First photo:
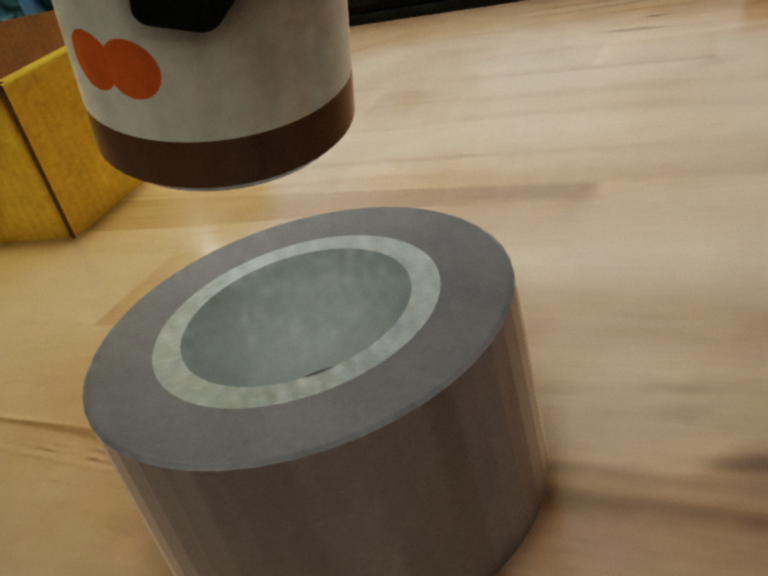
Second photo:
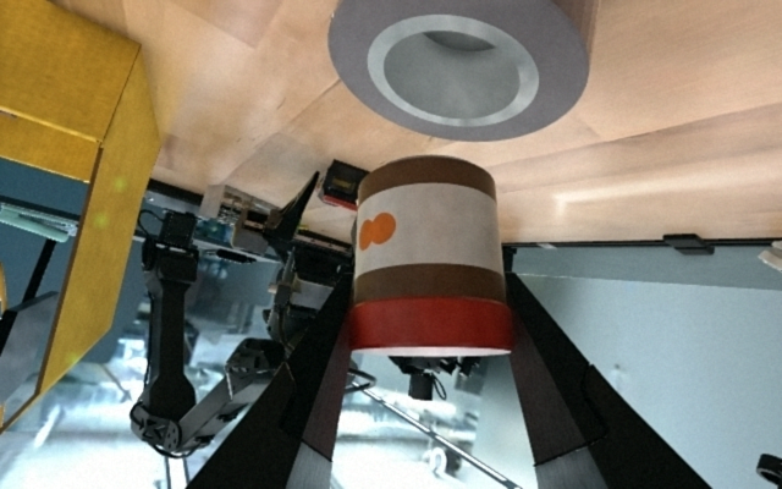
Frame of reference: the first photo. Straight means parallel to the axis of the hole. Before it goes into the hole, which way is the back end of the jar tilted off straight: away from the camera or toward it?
The back end is tilted 14° toward the camera.

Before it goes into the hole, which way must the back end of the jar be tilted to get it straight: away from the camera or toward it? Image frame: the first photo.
The back end must be tilted 14° away from the camera.

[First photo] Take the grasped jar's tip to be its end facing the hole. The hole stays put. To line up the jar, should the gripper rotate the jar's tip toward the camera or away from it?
Rotate the tip 14° toward the camera.

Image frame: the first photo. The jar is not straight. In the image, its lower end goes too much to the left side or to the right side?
left

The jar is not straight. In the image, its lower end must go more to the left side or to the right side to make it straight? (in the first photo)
right
